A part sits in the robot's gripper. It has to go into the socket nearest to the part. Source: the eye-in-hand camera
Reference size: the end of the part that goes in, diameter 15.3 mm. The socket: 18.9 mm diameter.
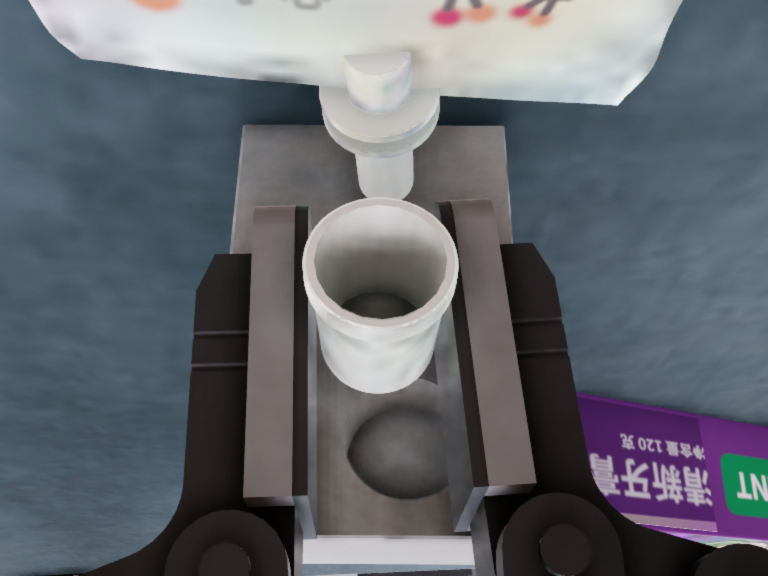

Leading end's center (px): x=377, y=346
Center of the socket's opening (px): x=406, y=436
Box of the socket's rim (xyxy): [343, 377, 470, 499]
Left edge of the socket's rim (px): x=343, y=434
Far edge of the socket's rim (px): x=407, y=377
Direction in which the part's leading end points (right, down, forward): [-0.02, 0.49, 0.87]
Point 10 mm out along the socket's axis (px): x=408, y=412
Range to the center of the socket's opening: 13.3 cm
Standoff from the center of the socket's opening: 20 mm
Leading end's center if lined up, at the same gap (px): x=410, y=384
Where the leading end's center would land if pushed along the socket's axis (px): x=378, y=402
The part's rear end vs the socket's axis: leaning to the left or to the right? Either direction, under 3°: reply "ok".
ok
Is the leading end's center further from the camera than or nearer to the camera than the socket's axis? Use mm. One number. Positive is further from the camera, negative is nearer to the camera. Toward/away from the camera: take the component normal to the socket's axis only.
5
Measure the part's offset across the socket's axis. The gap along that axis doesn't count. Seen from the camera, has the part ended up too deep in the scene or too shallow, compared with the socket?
Too deep
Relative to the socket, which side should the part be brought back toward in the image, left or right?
Right
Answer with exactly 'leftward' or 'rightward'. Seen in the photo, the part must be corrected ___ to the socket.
rightward
